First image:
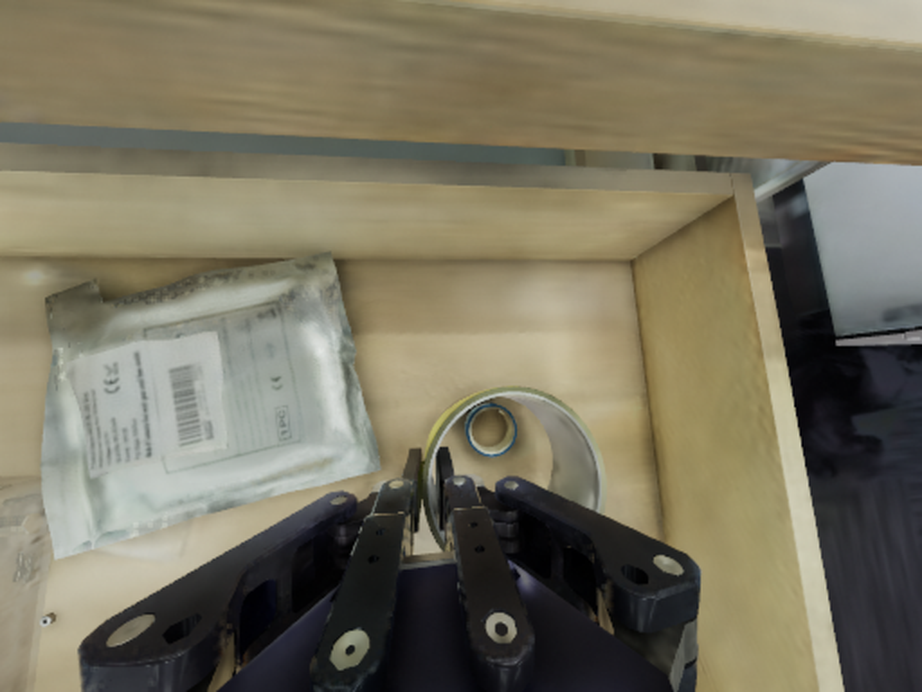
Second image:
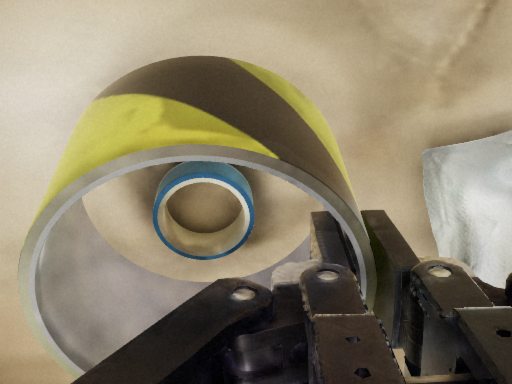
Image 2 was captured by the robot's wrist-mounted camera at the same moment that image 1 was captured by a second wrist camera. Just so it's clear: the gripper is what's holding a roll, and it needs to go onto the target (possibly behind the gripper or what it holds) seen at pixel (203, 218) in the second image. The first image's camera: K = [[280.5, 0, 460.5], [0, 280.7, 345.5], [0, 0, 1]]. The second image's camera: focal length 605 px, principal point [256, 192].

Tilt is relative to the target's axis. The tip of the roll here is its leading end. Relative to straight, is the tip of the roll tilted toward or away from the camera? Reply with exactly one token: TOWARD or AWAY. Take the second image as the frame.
TOWARD

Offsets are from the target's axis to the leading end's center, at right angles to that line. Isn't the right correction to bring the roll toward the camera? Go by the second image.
No

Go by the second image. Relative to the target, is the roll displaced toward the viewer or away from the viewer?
Toward the viewer

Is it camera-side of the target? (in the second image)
Yes.
